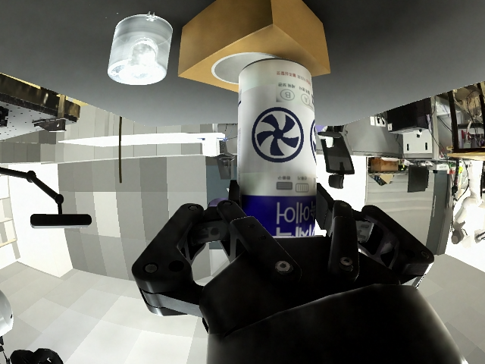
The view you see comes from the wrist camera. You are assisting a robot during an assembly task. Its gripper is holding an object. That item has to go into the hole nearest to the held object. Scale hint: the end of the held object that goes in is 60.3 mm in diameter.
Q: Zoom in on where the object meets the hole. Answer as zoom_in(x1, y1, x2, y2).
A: zoom_in(180, 10, 450, 280)
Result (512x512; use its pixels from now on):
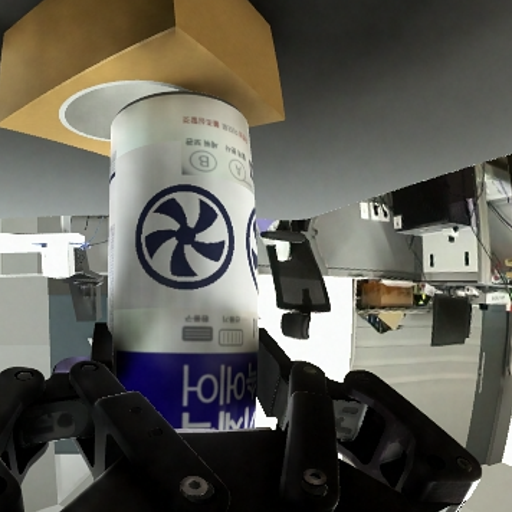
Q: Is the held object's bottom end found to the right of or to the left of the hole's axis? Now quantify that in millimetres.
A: 19.8 mm right
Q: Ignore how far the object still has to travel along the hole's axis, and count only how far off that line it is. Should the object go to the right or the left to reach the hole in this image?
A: The left
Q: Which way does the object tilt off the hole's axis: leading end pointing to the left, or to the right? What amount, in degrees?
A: 1° right
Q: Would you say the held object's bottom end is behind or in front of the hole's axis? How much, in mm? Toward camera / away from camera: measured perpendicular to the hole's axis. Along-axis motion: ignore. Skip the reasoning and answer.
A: 1.3 mm in front
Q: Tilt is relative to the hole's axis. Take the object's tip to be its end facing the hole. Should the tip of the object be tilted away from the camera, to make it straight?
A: No
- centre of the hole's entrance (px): (134, 116)
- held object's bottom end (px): (179, 126)
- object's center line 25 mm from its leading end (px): (181, 176)
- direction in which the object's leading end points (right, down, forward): [0.02, -1.00, 0.02]
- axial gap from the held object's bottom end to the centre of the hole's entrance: 5.9 mm
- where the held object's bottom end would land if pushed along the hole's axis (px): (178, 114)
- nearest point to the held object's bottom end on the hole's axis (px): (134, 128)
